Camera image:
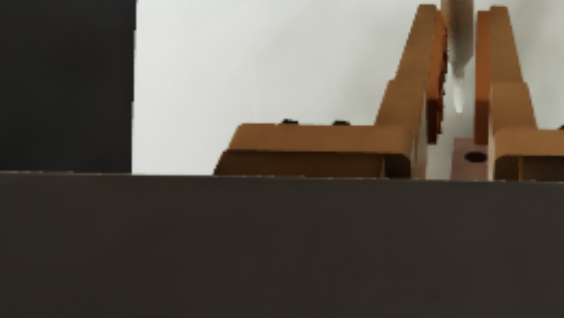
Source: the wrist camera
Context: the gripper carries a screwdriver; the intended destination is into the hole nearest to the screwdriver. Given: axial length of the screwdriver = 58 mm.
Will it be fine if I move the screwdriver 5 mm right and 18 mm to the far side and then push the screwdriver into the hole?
Yes. It's already straight, so go ahead.
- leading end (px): (459, 112)
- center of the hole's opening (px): (476, 157)
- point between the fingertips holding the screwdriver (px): (462, 30)
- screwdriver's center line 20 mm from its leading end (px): (458, 50)
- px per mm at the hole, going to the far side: 2.3
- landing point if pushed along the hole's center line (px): (460, 203)
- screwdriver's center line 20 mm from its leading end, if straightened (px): (457, 49)
